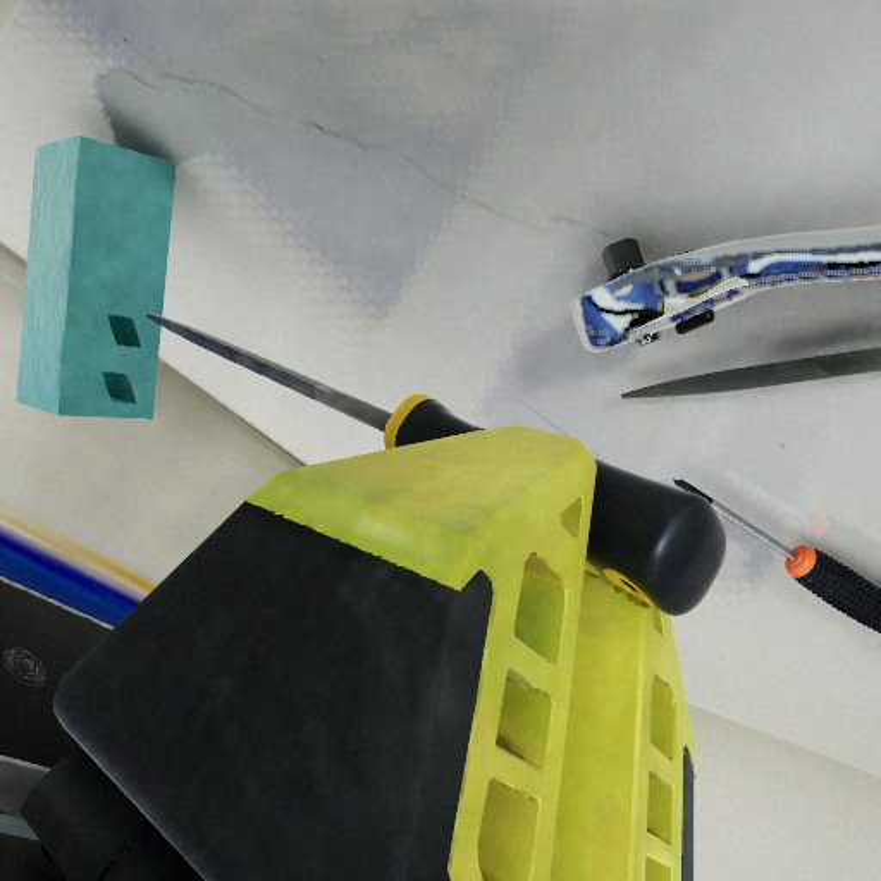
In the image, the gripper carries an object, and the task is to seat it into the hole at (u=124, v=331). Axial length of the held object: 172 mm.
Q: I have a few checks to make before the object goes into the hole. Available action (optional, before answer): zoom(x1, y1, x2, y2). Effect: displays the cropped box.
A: zoom(20, 210, 210, 400)
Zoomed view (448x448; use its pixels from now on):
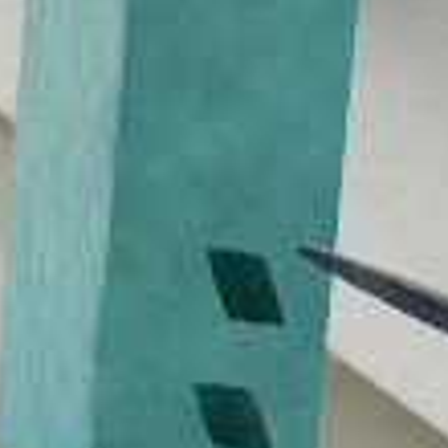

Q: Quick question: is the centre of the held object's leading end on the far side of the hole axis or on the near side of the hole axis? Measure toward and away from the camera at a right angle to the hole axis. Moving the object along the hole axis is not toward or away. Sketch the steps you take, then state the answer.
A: Leading end at (301,248), hole at (245,287)
Gap along the axis ≈ 24.6 mm
Pushed straight in, it lands at (211,239)
Its miss has a component of 37.7 px to the near side
Scale that way ≈ 7.84 px/mm
Offset = 37.7 / 7.84 = 4.8 mm
Answer: Near side

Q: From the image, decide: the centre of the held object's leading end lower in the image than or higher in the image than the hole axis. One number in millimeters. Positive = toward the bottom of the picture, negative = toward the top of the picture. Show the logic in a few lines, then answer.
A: Leading end at (301,248), hole at (245,287)
Gap along the axis ≈ 24.6 mm
Pushed straight in, it lands at (211,239)
Its miss has a component of 43.8 px toward the top of the picture
Scale that way ≈ 7.94 px/mm
Offset = 43.8 / 7.94 = 5.5 mm
Answer: -5.5

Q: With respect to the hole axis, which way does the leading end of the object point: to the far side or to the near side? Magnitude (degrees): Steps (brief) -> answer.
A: If it were straight, the object would be seen about 26° from end-on
It's seen about 25° from end-on
Its tail end leans 26 - 25 = 1° to the near side, so its leading end points to the far side
Answer: Far side, 1 deg

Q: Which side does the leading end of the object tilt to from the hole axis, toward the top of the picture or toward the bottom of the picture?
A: Up

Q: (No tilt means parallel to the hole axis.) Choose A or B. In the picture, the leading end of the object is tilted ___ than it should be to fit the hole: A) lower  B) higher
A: B

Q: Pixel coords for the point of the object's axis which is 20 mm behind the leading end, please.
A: (377,282)

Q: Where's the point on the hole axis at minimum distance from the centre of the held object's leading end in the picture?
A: (336,299)
